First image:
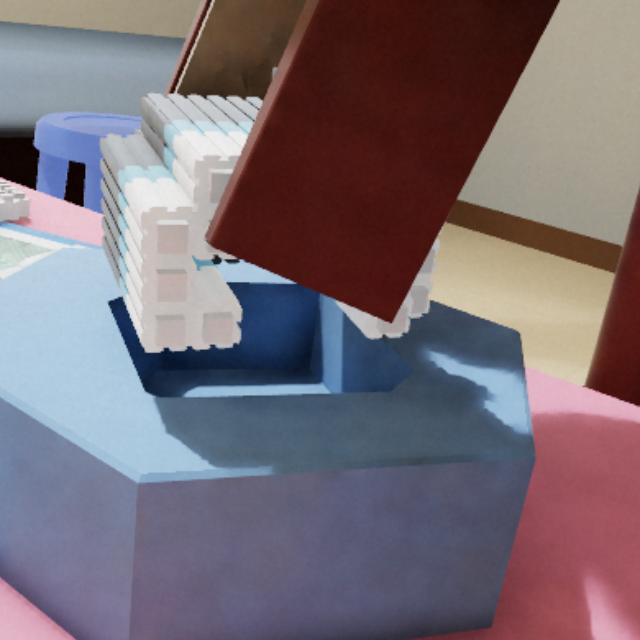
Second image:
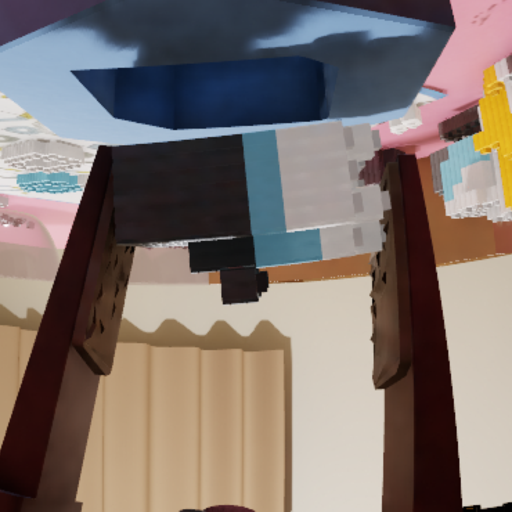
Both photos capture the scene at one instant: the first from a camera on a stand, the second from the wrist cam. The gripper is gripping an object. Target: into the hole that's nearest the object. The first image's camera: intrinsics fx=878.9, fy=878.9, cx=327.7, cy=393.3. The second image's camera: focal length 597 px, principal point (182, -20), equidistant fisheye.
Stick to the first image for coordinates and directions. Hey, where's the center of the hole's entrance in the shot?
(252, 329)

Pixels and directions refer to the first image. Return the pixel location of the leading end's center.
(255, 279)

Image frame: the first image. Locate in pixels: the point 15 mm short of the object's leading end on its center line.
(261, 176)

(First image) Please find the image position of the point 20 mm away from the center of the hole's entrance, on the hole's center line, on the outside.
(265, 203)

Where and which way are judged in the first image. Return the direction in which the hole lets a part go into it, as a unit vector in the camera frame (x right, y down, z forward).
[-0.14, 0.91, 0.40]

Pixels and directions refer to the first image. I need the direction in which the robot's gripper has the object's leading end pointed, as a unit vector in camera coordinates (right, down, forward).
[-0.10, 0.88, 0.47]

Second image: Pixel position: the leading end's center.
(252, 151)

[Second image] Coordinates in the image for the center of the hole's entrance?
(215, 100)

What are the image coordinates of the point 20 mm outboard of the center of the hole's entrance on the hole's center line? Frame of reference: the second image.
(217, 197)

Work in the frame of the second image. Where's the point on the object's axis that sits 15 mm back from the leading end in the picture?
(260, 225)

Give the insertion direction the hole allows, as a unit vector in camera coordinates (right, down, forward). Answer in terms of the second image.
[0.00, -0.87, 0.50]

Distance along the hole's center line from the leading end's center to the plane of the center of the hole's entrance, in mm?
10.5 mm

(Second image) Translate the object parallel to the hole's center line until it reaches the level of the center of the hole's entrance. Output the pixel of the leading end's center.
(250, 102)

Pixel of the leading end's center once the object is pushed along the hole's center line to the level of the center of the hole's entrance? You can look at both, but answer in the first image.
(248, 346)

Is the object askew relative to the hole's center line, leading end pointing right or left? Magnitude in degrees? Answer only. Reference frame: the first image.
2.3° right

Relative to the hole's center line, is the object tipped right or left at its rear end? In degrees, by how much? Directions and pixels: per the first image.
2.3° left

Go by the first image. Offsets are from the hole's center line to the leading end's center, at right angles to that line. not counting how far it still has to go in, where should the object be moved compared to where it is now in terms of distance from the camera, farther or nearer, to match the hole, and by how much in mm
farther, 7.4 mm

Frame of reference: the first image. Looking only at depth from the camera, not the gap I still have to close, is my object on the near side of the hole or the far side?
It's on the near side.

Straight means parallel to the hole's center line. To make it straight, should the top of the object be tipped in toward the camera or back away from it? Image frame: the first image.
It should be tipped 4.2 degrees back away from the camera.

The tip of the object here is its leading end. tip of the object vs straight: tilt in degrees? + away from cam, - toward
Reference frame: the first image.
+4.2°

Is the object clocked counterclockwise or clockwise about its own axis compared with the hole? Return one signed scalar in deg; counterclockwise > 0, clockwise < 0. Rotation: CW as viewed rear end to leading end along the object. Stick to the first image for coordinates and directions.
0.0

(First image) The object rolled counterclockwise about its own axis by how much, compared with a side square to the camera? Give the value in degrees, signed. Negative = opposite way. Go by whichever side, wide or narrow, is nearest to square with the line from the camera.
+17.3
